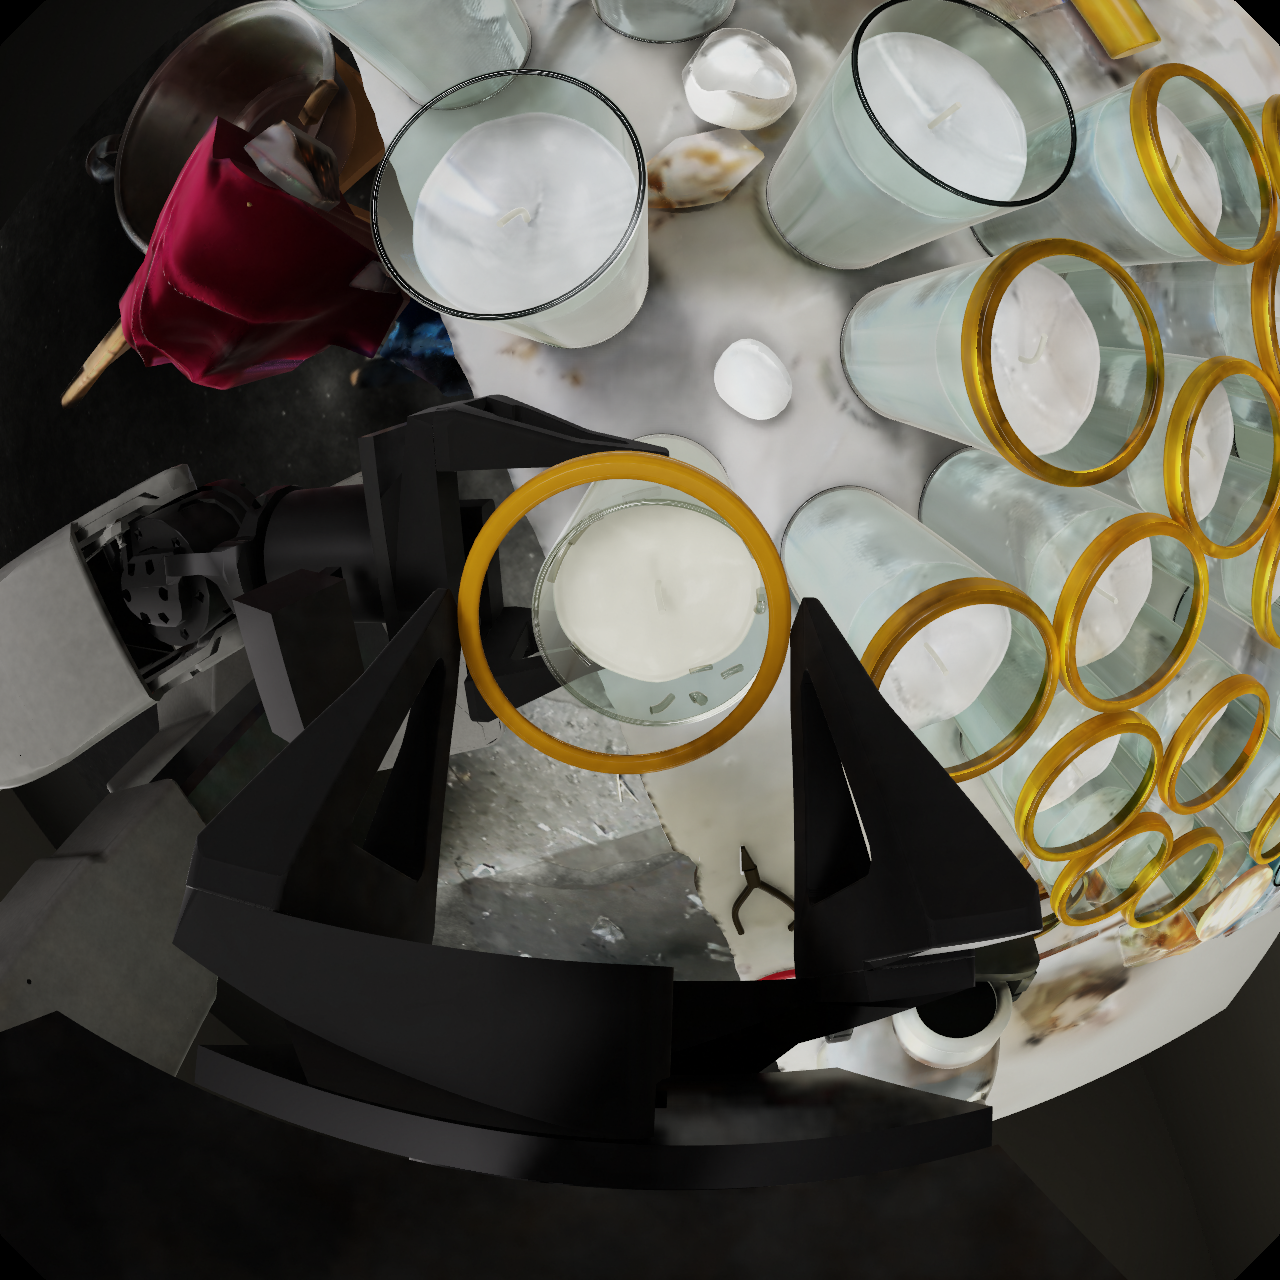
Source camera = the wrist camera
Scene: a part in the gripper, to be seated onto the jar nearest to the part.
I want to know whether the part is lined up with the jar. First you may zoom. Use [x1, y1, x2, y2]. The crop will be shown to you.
[380, 270, 1030, 920]
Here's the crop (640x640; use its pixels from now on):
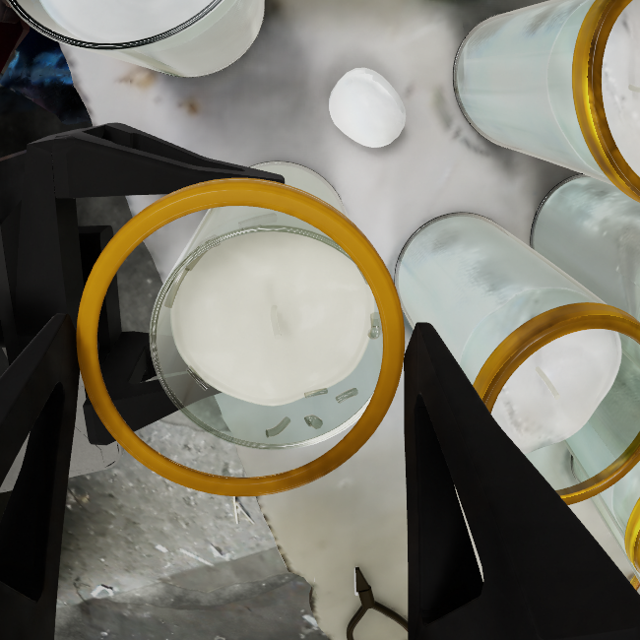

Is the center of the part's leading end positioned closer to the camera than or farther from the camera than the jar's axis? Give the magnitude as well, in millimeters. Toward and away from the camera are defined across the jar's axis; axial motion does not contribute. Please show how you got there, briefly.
Leading end at [240, 341], jar at [272, 347]
Gap along the axis ≈ 23.9 mm
Pushed straight on, it lands at [246, 306]
Its miss has a component of 38.8 px closer to the camera
Scale that way ≈ 3.36 px/mm
Offset = 38.8 / 3.36 = 11.5 mm
So: closer, 11.5 mm

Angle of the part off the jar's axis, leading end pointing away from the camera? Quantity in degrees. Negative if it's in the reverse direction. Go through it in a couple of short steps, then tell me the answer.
Leading end at [240, 341]
10 mm back along its center line: [237, 355]
If it were straight, that would be at [236, 360]
The difference has a component of 5.1 px closer to the camera
At about 4.12 px/mm, that's 5.1 / 4.12 = 1.2 mm
Its back end leans asin(1.2 / 10) = 7° that way, so its leading end points farther from the camera
So: 7

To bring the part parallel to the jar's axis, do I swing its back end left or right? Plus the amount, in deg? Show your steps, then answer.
Leading end at [240, 341]
10 mm back along its center line: [237, 355]
If it were straight, that would be at [236, 360]
The difference has a component of 0.5 px right
At about 4.58 px/mm, that's 0.5 / 4.58 = 0.1 mm
Its back end leans asin(0.1 / 10) = 1° that way, so its leading end points left
So: left, 1 degree

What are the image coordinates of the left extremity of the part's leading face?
[83, 326]

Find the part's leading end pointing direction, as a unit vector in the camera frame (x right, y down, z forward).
[0.02, -0.33, 0.94]

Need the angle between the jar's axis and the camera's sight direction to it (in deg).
25 degrees

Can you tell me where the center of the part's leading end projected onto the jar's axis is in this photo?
[270, 388]

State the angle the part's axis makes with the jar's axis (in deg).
7 degrees
